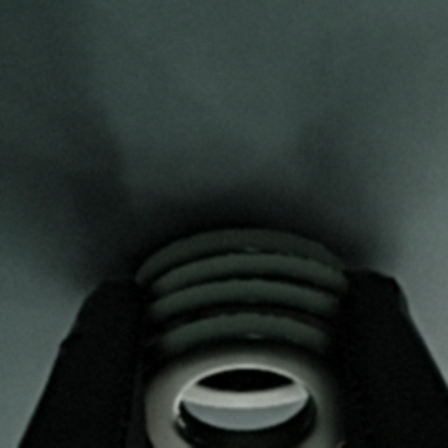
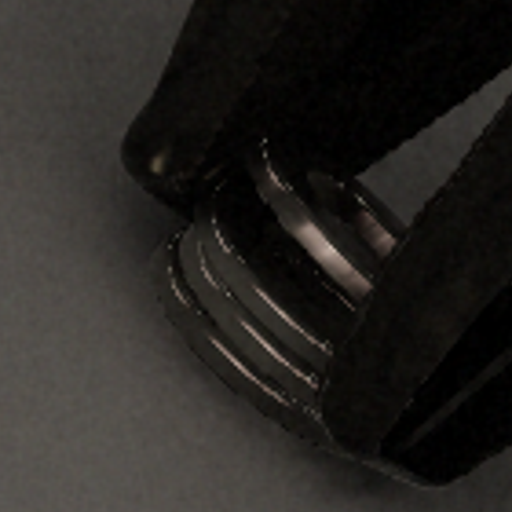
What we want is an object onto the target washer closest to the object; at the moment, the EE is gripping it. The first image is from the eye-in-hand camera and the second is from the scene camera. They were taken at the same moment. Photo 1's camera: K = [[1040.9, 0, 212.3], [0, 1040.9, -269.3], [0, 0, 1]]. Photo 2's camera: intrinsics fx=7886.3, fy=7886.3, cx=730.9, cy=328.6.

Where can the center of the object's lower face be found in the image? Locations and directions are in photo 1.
(244, 388)
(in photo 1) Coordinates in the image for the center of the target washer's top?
(244, 360)
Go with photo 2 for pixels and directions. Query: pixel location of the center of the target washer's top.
(336, 280)
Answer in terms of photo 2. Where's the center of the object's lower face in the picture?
(351, 255)
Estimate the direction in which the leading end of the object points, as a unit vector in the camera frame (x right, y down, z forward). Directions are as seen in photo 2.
[-0.70, 0.69, 0.17]
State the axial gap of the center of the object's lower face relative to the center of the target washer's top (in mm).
2.0 mm
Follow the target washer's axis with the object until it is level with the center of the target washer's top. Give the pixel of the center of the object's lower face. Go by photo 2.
(332, 278)
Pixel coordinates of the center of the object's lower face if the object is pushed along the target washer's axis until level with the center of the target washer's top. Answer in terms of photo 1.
(243, 363)
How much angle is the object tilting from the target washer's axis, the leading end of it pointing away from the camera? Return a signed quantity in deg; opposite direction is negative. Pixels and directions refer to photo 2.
-8
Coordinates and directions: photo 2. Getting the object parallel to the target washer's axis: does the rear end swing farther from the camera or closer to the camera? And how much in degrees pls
closer, 8 deg
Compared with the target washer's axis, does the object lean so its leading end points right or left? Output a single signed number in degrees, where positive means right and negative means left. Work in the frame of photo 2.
-5
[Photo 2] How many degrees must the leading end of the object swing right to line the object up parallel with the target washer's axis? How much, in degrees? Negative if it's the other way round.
5
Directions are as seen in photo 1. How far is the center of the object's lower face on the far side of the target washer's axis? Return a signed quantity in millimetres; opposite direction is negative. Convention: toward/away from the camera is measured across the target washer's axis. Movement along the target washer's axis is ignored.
0.5
